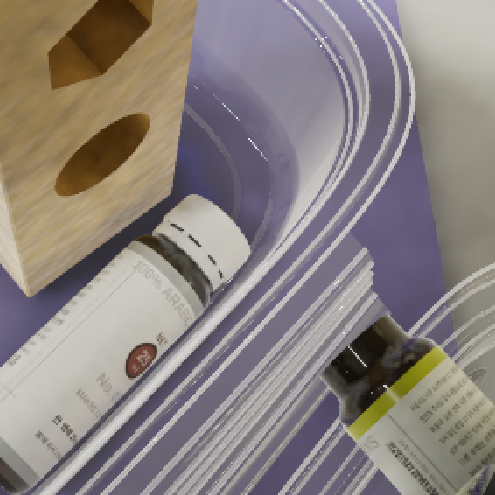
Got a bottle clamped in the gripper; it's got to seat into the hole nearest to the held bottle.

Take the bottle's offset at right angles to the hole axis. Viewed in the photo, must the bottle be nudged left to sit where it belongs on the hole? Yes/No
Yes
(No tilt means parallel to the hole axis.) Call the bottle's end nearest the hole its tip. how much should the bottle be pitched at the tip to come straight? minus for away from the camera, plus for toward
+2°
